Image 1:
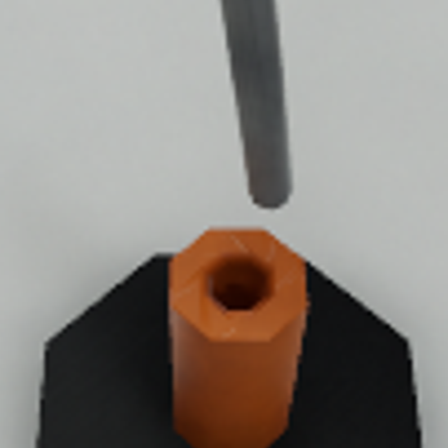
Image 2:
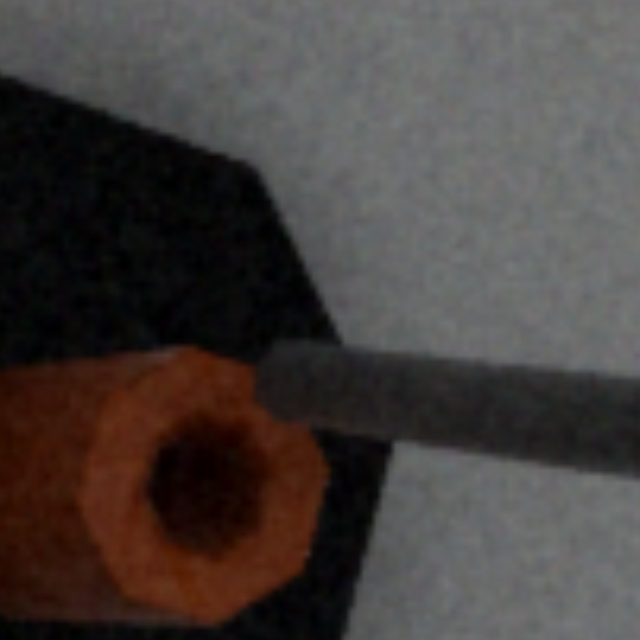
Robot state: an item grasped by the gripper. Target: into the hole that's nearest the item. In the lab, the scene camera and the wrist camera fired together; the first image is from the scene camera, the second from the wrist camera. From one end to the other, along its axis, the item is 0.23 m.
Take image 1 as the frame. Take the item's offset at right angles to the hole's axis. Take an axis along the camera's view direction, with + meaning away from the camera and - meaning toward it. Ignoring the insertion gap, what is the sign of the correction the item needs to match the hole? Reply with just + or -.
-
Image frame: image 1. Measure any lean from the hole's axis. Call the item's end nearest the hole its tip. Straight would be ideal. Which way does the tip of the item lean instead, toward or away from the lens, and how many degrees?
Away from the lens, 2.6°
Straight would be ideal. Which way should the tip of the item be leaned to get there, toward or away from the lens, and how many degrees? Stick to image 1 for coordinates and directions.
Toward the lens, 2.6°
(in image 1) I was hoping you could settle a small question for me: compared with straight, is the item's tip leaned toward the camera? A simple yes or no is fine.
No
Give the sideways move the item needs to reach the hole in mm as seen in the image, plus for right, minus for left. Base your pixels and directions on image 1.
-4 mm
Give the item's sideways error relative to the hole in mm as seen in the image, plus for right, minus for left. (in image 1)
+4 mm
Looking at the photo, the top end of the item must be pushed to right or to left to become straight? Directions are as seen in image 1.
right
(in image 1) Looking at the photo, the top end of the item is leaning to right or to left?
left
